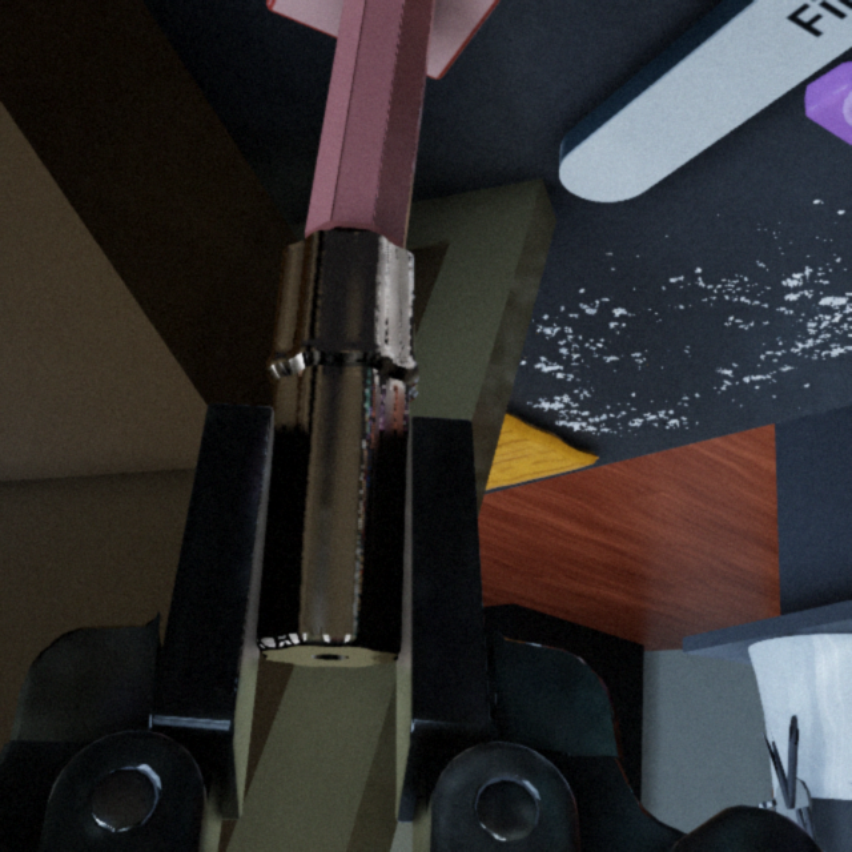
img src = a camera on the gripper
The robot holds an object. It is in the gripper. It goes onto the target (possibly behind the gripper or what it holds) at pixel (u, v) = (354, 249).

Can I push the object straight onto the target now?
No. Tilt the object's rear end 5° left, pivoting on its leading end. Move the object 4 mm farther from the camera. Then slide it straight on.
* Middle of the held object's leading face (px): (348, 265)
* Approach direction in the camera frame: [0.10, -0.92, 0.37]
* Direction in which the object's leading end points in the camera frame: [0.01, -0.93, 0.37]
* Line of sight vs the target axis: 59°
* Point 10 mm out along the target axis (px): (344, 317)
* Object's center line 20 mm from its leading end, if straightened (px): (326, 414)
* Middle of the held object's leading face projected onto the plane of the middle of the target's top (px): (353, 232)
